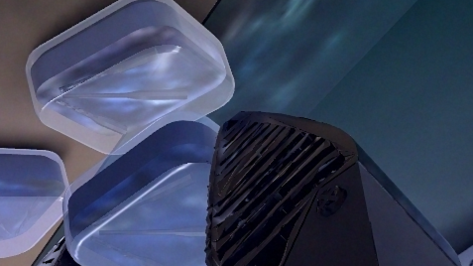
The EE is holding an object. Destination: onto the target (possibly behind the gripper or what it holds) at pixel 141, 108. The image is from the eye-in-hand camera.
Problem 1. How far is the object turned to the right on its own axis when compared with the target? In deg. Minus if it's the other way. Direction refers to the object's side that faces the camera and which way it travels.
-8
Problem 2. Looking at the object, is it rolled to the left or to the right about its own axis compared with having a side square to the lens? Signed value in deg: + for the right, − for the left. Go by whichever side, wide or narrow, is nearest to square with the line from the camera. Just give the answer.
-34
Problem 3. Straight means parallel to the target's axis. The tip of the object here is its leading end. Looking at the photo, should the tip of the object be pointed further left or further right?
It should be pointed further left.
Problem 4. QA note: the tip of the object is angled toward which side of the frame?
Right
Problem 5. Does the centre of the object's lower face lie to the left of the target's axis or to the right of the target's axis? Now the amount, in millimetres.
1.6 mm right
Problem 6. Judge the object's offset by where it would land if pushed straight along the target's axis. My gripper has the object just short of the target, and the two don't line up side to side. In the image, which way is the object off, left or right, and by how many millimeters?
Right, 1.6 mm
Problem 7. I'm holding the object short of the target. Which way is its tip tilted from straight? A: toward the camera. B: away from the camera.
B
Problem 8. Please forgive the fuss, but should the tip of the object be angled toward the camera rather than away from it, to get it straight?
Yes
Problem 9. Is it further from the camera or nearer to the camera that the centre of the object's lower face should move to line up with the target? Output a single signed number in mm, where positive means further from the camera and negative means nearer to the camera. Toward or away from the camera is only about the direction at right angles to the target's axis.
+3.0
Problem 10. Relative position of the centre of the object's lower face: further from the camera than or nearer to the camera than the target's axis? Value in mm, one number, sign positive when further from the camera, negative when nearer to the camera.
-3.0
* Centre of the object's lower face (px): [174, 186]
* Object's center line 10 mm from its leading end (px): [181, 225]
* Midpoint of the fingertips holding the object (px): [168, 182]
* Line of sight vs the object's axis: 49°
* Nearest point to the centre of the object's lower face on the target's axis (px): [168, 195]
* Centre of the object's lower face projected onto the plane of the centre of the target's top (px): [147, 99]
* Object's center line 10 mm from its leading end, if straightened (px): [188, 231]
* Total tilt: 18°
